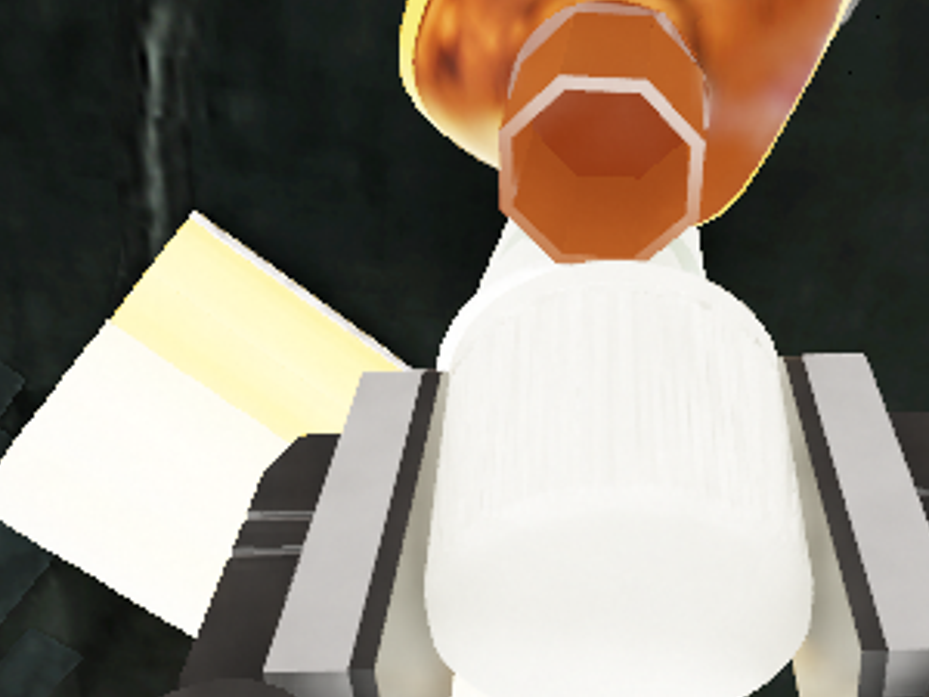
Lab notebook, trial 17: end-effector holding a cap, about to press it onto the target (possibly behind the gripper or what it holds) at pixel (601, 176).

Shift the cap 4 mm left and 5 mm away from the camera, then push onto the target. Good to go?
Not yet. That move goes the wrong way. Tilt the cap's rear end 4 degrees left and 9 degrees towards the camera, pivoting on its leading end. Move the cap 4 mm left and 5 mm towards the camera. Then guide it straight on.
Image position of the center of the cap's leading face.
(614, 393)
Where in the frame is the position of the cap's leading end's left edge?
(447, 383)
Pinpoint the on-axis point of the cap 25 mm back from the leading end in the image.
(619, 624)
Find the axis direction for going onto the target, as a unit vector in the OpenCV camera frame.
[0.04, -0.57, 0.82]
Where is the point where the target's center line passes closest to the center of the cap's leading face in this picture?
(579, 338)
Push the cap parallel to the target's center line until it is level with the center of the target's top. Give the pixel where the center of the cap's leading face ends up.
(628, 224)
